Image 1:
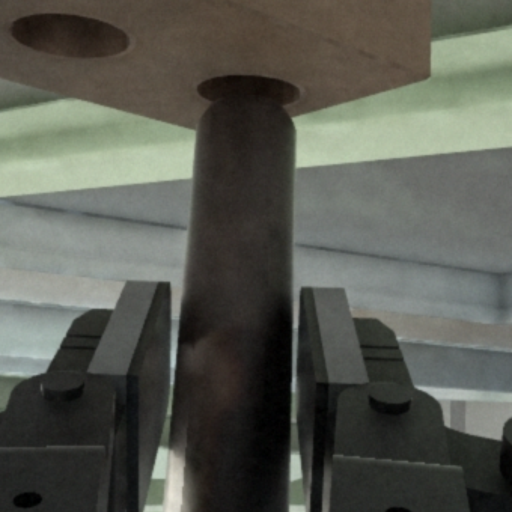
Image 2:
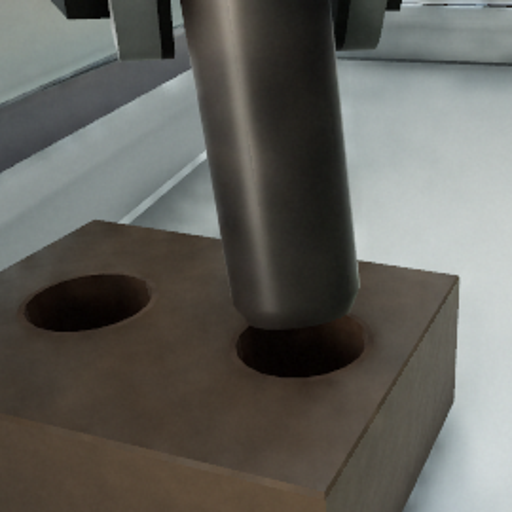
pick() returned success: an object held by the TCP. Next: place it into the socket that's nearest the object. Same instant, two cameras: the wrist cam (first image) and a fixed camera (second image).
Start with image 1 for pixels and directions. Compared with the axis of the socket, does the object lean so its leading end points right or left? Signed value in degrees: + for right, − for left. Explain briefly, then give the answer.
Leading end at (246, 116)
50 mm back along its center line: (232, 388)
If it were straight, that would be at (232, 400)
The difference has a component of 0.3 px left
At about 6.14 px/mm, that's 0.3 / 6.14 = 0.0 mm
Its tail end leans asin(0.0 / 50) = 0° that way
=> 0

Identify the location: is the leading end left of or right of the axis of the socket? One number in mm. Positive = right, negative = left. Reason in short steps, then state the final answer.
Leading end at (246, 116), socket at (248, 92)
Gap along the axis ≈ 4.6 mm
Pushed straight in, it lands at (248, 92)
Its miss has a component of 0.7 px left
Scale that way ≈ 5.53 px/mm
Offset = 0.7 / 5.53 = 0.1 mm
=> -0.1

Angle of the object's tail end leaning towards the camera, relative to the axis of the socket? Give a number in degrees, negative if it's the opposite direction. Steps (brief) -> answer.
If it were straight, the object would be seen about 73° from end-on
It's seen about 58° from end-on
Its tail end leans 73 - 58 = 15° towards the camera, so its leading end points away from the camera
=> +15
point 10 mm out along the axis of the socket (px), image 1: (246, 145)
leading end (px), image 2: (299, 313)
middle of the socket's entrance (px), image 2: (302, 340)
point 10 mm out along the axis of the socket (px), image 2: (297, 279)
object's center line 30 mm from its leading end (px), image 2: (268, 91)
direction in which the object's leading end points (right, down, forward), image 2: [0.08, 0.95, 0.31]
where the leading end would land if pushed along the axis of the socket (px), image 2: (301, 341)
